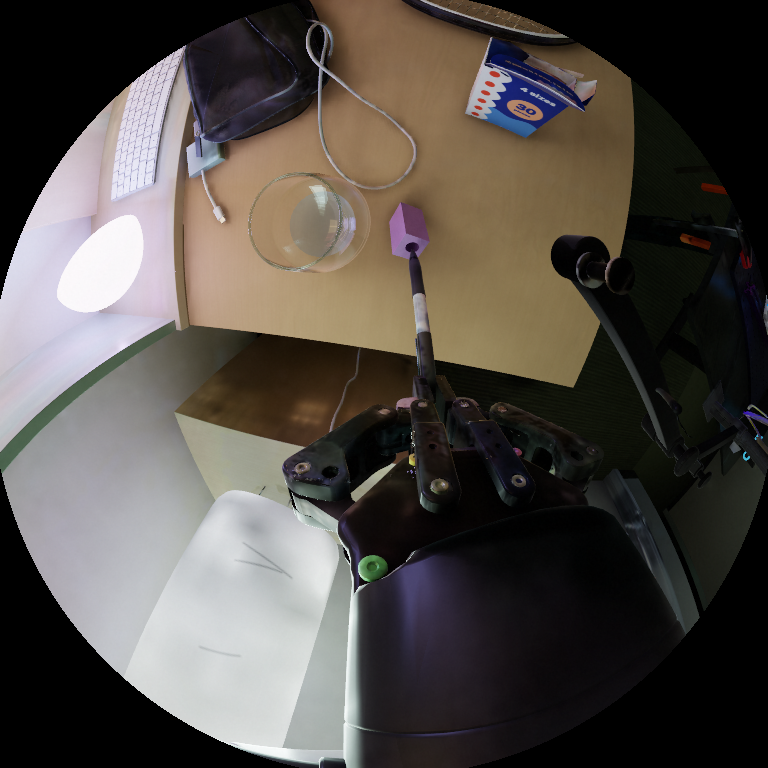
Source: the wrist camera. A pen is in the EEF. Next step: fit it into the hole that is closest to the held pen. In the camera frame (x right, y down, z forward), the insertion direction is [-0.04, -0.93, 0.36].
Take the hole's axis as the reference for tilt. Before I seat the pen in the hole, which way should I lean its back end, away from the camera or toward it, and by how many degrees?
Toward the camera, by 2 degrees.

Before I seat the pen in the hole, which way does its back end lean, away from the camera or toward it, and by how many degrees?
Away from the camera, by 2 degrees.

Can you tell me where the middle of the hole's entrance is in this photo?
[412, 247]

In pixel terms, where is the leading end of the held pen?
[412, 249]

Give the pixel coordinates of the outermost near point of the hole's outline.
[411, 242]

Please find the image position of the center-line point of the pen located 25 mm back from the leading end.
[415, 271]

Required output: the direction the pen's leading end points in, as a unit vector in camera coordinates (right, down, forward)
[-0.04, -0.95, 0.32]

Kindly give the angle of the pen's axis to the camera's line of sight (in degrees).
43

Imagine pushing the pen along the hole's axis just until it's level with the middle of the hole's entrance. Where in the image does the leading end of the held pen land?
[411, 247]

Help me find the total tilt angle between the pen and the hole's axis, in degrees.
2
